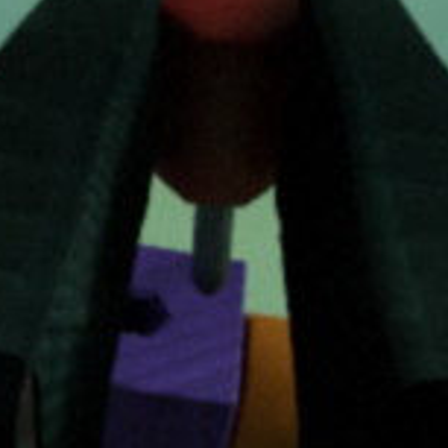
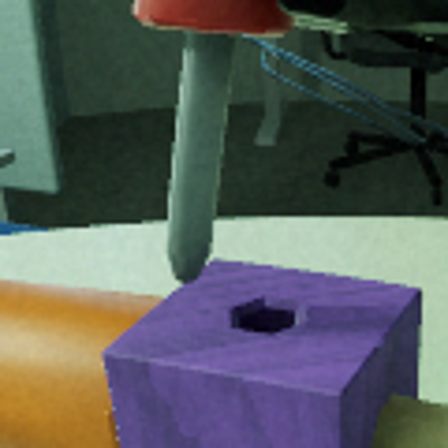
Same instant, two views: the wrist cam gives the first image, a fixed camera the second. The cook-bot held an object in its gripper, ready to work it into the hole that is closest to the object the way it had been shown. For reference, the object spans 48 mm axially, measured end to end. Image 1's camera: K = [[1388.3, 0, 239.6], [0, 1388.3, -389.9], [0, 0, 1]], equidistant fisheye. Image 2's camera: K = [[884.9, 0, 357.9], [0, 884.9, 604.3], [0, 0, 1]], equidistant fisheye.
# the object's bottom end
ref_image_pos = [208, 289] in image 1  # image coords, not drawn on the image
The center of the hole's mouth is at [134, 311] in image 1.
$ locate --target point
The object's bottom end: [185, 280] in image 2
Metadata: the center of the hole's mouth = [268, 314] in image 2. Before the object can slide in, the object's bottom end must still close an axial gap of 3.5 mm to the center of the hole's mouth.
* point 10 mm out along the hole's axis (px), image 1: [146, 251]
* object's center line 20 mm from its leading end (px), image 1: [216, 183]
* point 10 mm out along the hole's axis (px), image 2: [262, 217]
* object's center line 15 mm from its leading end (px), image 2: [200, 126]
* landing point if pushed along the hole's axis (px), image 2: [189, 313]
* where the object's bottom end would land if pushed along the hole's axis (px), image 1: [203, 310]
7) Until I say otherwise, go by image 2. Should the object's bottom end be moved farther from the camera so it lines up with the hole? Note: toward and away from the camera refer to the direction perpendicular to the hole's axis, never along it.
no
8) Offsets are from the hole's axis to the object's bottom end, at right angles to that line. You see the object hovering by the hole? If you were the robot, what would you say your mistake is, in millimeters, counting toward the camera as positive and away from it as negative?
-2.1 mm
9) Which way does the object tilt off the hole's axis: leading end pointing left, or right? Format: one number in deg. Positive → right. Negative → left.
-10
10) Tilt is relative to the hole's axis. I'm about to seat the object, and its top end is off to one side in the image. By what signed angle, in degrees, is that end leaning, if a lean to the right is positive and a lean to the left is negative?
10°
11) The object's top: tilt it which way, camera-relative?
Toward the camera.
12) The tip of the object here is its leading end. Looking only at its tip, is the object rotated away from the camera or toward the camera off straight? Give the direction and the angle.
Toward the camera, 5°
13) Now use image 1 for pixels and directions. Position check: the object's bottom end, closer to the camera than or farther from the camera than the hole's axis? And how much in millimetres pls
2.5 mm farther
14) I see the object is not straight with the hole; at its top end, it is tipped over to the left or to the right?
It is tipped to the left.
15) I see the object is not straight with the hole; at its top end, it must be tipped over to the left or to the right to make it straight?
It must be tipped to the right.
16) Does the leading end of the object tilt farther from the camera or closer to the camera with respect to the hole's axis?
farther
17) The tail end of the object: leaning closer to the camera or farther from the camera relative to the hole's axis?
closer
